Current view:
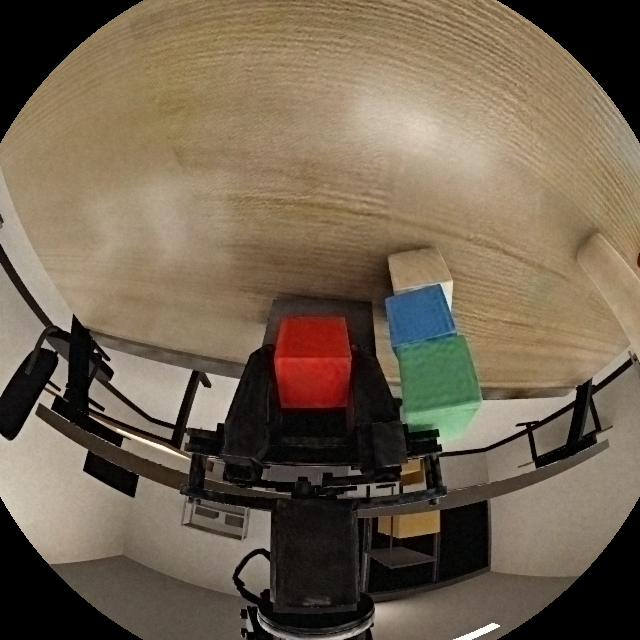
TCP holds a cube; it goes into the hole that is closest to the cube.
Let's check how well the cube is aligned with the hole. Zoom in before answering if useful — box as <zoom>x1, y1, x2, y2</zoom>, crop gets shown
<zoom>230, 320, 390, 480</zoom>
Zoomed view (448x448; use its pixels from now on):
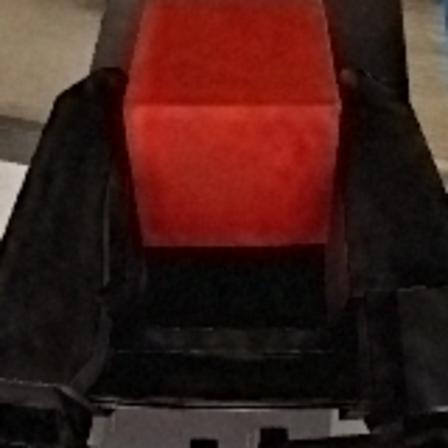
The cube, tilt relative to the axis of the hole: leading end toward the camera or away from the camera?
Toward
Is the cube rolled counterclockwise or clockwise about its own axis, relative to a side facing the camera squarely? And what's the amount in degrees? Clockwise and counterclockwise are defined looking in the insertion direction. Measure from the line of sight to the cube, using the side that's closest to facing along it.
Clockwise, 3.2°
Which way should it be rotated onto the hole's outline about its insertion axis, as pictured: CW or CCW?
CW
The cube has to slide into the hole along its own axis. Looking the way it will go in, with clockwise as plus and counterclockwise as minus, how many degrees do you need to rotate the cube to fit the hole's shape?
+4.6°
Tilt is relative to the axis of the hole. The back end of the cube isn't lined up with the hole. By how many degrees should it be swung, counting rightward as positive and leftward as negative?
-3.9°
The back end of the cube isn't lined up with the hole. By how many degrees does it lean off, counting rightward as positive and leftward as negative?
+3.9°
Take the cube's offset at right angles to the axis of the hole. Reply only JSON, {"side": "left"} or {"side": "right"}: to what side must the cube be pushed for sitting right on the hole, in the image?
{"side": "left"}
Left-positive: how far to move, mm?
7.6 mm
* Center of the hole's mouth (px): (194, 201)
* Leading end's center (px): (234, 181)
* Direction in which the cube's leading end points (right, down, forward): [0.03, 0.86, 0.51]
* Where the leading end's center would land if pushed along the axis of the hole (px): (236, 197)
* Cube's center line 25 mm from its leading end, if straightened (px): (225, 105)
